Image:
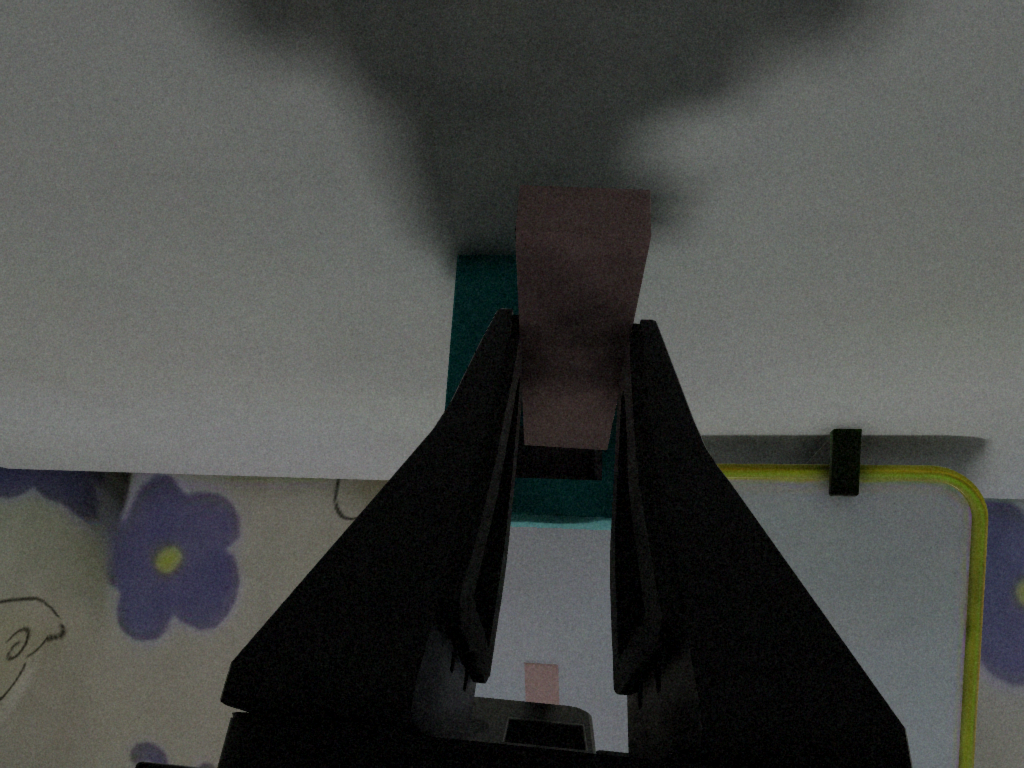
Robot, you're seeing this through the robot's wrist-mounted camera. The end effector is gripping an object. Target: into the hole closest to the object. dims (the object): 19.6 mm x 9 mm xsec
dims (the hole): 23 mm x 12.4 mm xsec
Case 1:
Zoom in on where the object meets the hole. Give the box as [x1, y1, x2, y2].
[400, 210, 700, 510]
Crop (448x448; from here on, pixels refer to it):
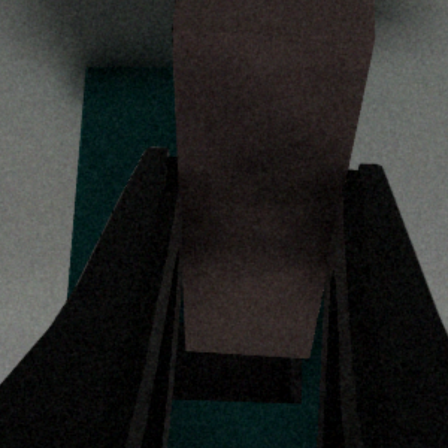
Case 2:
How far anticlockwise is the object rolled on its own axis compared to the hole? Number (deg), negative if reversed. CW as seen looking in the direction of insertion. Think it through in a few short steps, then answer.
Across its leading end, its midline runs from (187, 325) to (309, 333)
Matched to the hole, that would run from (187, 327) to (309, 331)
So it's rolled about 1° clockwise
Final answer: -1
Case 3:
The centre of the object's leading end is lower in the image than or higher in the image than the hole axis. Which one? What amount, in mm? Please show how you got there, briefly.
Leading end at (248, 329), hole at (228, 362)
Gap along the axis ≈ 14.3 mm
Pushed straight in, it lands at (248, 350)
Its miss has a component of 11.1 px toward the top of the picture
Scale that way ≈ 5.64 px/mm
Offset = 11.1 / 5.64 = 2.0 mm
Final answer: higher, 2.0 mm
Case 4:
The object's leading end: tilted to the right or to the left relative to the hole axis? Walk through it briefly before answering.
Leading end at (248, 329)
50 mm back along its center line: (262, 151)
If it were straight, that would be at (248, 218)
The difference has a component of 16.1 px to the right
At about 8.5 px/mm, that's 16.1 / 8.5 = 1.9 mm
Its rear end leans asin(1.9 / 50) = 2° that way, so its leading end points to the left
Final answer: left
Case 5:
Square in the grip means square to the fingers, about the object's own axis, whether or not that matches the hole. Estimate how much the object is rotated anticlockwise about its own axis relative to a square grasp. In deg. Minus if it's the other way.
+1
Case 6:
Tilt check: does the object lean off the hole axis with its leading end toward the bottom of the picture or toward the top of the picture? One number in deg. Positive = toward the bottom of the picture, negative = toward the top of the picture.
+10
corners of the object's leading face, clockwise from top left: (189, 301), (310, 308), (309, 359), (185, 351)
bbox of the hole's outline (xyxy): [159, 325, 295, 400]
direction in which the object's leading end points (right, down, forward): [0.03, 0.48, 0.87]
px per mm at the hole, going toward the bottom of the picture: 5.7
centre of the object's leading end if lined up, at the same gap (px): (226, 341)
